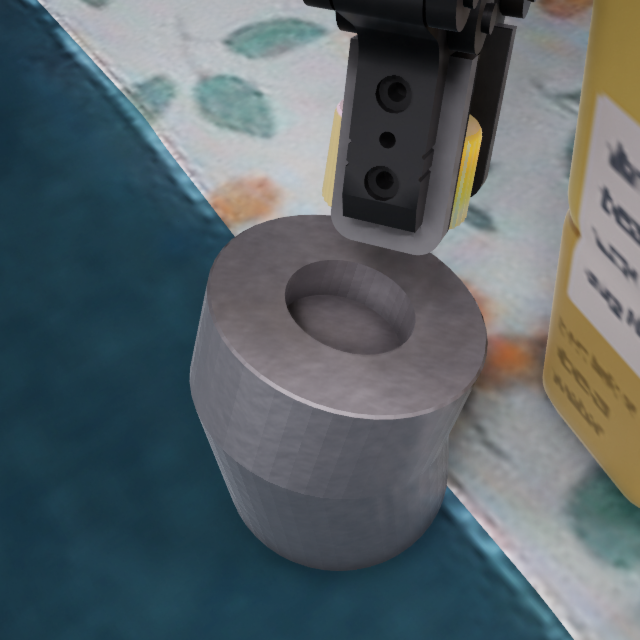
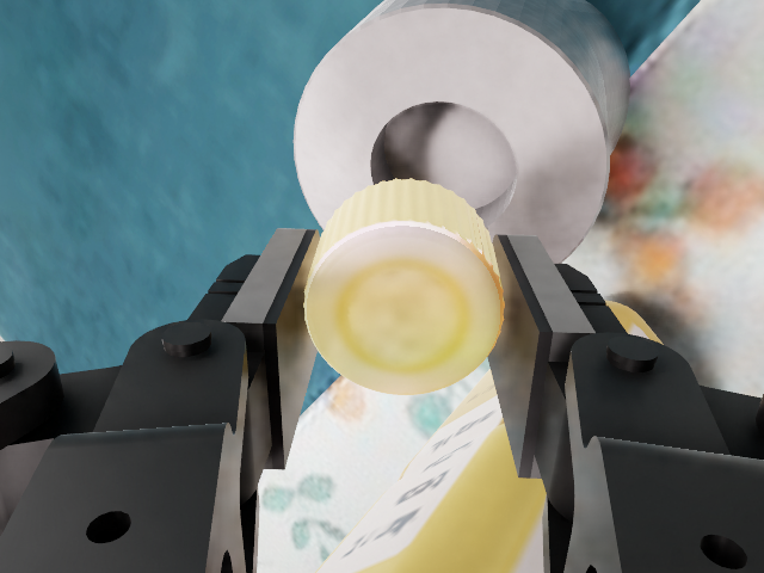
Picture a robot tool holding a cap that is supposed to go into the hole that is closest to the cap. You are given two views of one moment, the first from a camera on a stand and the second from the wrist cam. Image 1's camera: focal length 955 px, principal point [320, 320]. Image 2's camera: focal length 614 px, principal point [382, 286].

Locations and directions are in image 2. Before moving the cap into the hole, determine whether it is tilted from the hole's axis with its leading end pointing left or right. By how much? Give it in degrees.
left, 8 deg
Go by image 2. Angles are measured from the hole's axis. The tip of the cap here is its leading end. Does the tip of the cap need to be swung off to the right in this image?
Yes.
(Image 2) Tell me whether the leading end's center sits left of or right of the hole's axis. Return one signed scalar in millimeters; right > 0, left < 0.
-0.1
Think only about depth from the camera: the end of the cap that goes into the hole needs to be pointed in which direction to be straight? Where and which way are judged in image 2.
Toward the camera
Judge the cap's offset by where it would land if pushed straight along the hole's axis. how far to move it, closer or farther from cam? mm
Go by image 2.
closer, 1.8 mm
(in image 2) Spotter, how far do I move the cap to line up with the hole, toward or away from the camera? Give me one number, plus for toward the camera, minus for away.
+1.8 mm
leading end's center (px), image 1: [393, 203]
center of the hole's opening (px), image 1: [350, 305]
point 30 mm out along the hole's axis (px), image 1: [385, 204]
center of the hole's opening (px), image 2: [441, 174]
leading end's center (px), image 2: [405, 262]
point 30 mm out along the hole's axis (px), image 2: [411, 250]
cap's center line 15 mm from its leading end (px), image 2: [402, 303]
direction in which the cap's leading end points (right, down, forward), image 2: [0.06, -0.45, 0.89]
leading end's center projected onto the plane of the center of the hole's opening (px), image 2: [438, 180]
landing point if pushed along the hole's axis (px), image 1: [356, 309]
